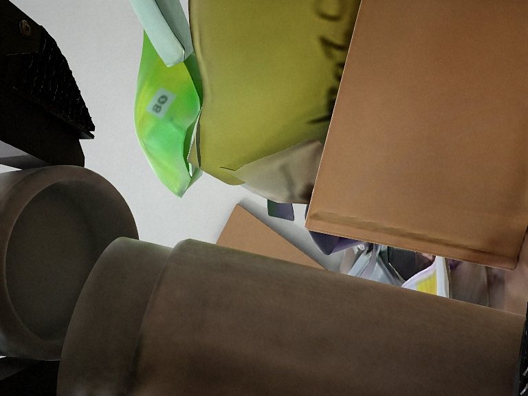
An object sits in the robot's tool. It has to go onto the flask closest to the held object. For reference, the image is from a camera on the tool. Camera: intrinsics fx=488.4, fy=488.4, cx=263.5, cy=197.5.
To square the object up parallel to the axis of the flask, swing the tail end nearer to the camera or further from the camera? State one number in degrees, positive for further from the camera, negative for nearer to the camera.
-27

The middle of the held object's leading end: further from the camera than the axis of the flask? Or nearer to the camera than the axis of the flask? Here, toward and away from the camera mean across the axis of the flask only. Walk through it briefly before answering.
Leading end at [79, 260], flask at [101, 325]
Gap along the axis ≈ 14.7 mm
Pushed straight on, it lands at [123, 270]
Its miss has a component of 6.0 px further from the camera
Scale that way ≈ 0.94 px/mm
Offset = 6.0 / 0.94 = 6.4 mm
Answer: further

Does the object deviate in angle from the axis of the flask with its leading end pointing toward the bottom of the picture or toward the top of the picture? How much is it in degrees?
up, 8 deg
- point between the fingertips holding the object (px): [81, 260]
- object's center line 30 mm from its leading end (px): [15, 260]
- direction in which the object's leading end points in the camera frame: [0.90, -0.06, -0.43]
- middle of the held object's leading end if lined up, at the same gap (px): [53, 314]
